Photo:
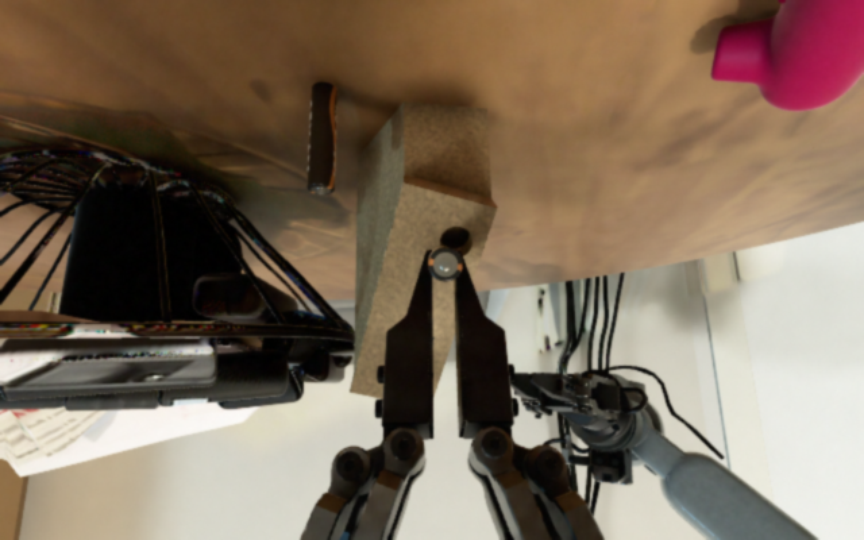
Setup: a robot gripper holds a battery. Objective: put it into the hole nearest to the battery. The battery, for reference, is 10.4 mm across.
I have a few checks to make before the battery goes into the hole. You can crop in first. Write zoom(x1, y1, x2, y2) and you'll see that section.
zoom(380, 170, 540, 330)
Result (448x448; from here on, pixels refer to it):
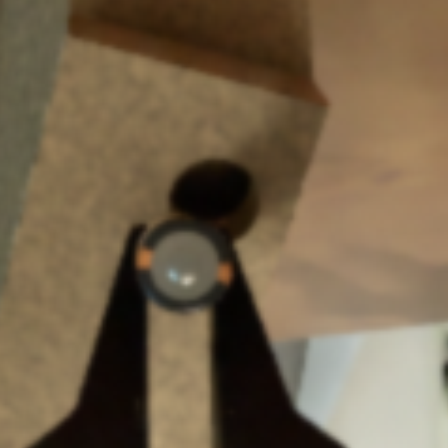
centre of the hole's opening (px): (214, 203)
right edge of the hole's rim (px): (259, 194)
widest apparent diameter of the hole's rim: 92 px
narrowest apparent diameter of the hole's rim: 87 px
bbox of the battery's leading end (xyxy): [135, 213, 208, 286]
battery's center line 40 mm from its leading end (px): (183, 264)
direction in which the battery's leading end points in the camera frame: [-0.01, -0.06, 1.00]
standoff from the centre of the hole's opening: 0.29 cm
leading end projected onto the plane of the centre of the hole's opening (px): (171, 243)
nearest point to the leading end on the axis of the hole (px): (215, 210)
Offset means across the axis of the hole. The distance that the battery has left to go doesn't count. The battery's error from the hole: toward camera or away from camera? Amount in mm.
Away from camera, 4.5 mm.
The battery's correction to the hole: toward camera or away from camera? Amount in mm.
Toward camera, 4.5 mm.
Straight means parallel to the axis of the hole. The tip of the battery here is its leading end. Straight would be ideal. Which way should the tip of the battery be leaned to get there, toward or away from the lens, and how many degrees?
Toward the lens, 17.5°
